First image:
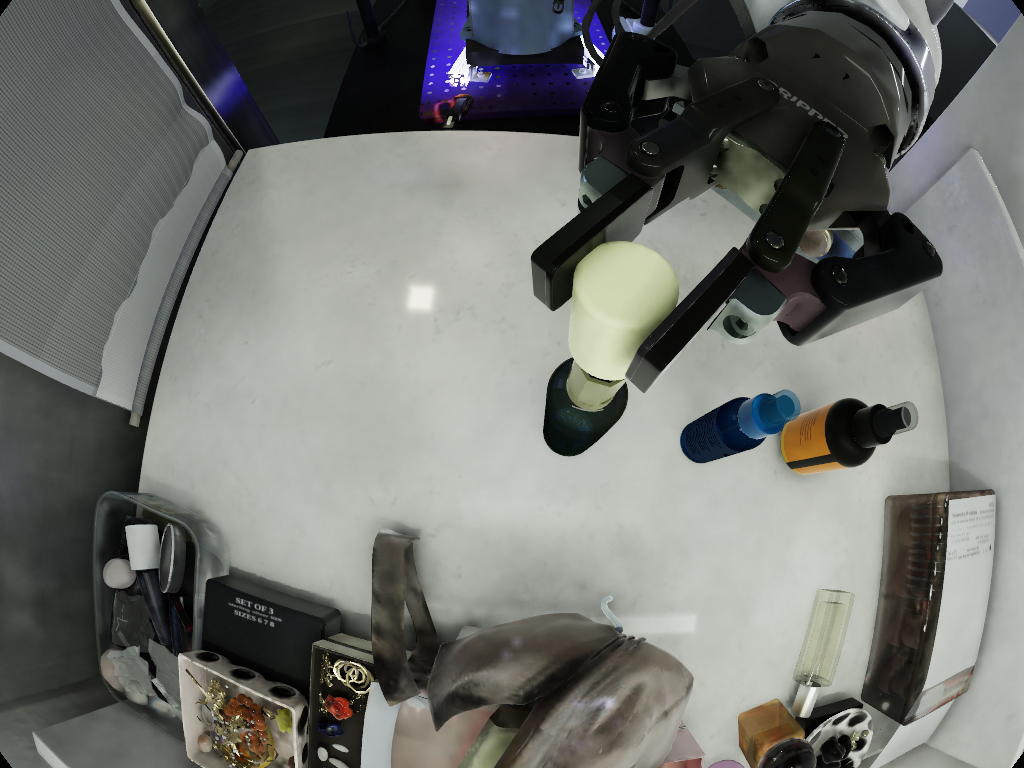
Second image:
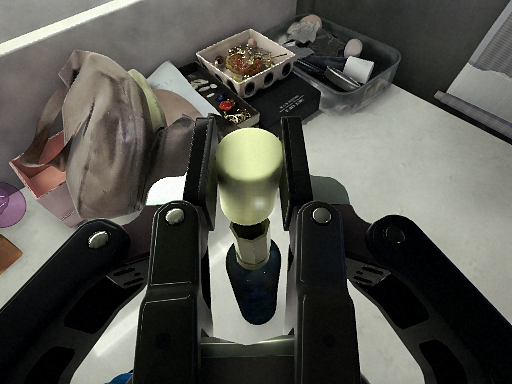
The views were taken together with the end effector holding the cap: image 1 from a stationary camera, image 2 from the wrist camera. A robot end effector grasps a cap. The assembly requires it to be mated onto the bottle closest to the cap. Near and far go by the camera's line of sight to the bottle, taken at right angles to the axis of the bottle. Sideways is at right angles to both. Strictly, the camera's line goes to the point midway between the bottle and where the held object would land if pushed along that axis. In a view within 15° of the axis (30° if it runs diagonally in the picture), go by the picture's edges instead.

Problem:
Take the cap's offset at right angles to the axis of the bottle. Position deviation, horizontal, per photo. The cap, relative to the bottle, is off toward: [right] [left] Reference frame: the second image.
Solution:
Right

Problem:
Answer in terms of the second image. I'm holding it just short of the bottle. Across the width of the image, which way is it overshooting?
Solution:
To the right.

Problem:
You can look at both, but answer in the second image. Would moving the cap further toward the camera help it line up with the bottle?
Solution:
Yes

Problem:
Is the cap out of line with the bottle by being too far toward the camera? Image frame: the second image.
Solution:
No

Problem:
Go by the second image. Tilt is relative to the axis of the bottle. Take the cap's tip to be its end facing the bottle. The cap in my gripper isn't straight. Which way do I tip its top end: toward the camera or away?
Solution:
Away from the camera.

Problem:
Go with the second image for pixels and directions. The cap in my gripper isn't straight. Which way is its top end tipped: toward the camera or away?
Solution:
Toward the camera.

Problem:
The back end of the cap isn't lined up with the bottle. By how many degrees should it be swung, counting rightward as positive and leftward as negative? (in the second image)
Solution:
-4°
